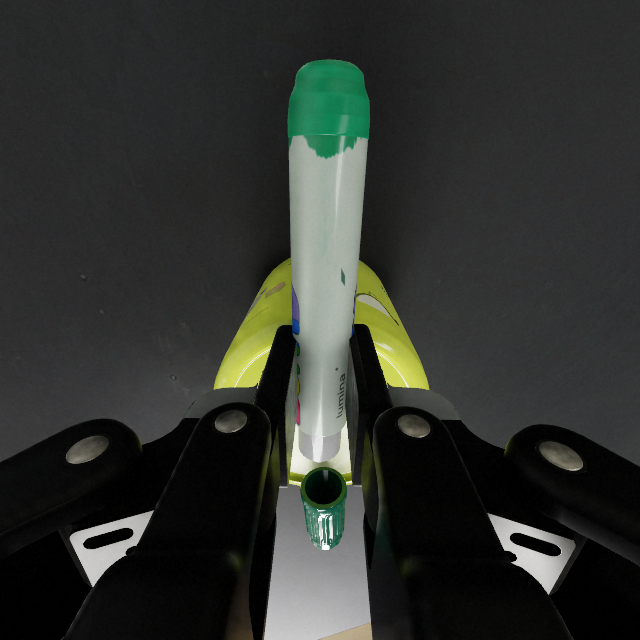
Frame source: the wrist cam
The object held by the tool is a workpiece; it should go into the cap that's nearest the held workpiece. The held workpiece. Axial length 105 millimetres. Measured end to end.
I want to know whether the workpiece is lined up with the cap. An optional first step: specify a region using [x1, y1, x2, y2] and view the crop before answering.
[230, 310, 520, 600]
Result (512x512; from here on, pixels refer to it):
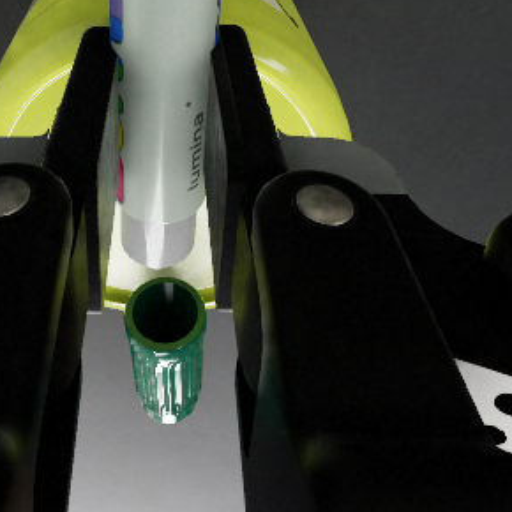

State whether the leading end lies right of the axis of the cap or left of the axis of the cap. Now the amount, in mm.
1.2 mm left

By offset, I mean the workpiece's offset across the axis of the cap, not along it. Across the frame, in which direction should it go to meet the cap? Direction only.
right

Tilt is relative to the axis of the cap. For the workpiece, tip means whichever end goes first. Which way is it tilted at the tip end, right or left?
left

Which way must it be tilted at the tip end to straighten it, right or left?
right

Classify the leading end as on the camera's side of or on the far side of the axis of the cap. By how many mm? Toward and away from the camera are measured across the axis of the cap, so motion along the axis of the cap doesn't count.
9.7 mm to the camera's side
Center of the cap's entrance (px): (165, 311)
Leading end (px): (156, 265)
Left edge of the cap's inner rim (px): (131, 313)
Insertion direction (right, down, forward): [0.04, 0.90, 0.44]
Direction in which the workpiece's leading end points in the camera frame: [-0.02, 0.90, 0.43]
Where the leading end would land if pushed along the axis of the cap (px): (161, 354)
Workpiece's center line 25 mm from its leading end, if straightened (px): (150, 162)
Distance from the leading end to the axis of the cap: 9.7 mm
